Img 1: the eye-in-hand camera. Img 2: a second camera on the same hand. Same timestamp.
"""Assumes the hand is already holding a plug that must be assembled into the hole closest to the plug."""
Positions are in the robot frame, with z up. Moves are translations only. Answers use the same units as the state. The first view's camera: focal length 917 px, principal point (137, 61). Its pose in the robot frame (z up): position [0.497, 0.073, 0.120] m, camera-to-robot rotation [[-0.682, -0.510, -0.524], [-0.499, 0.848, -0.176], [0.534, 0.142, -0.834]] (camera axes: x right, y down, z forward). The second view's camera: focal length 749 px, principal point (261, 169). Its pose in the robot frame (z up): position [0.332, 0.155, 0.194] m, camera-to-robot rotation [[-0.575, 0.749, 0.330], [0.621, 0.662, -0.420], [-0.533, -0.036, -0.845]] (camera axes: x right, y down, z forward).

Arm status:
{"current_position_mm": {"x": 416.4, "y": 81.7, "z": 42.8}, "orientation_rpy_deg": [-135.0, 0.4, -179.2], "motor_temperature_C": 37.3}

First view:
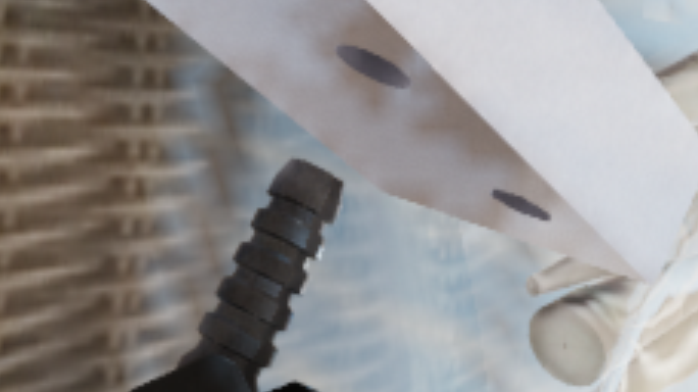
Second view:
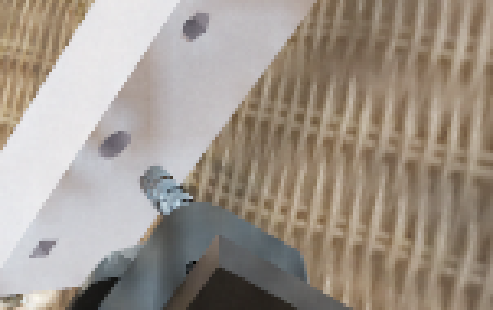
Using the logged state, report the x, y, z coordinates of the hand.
{"x": 416.4, "y": 81.7, "z": 42.8}
